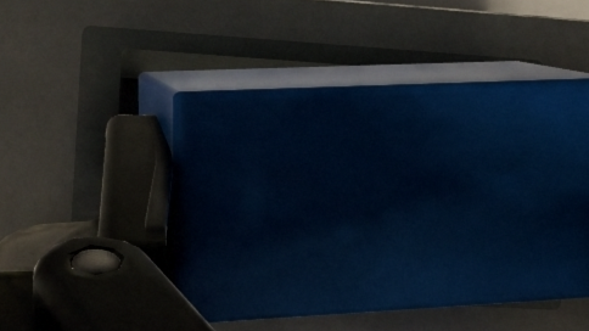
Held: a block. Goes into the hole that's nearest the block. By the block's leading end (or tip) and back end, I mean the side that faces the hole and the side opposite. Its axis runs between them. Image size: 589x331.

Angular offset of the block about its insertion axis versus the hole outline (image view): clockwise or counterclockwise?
counterclockwise
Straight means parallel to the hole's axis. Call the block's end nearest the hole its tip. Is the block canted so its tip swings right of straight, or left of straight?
Left
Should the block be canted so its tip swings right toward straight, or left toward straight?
Right
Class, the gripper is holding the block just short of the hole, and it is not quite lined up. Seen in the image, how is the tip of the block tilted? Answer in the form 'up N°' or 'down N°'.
up 21°
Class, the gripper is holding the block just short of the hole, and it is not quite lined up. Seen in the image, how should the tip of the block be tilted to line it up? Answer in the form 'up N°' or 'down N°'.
down 21°
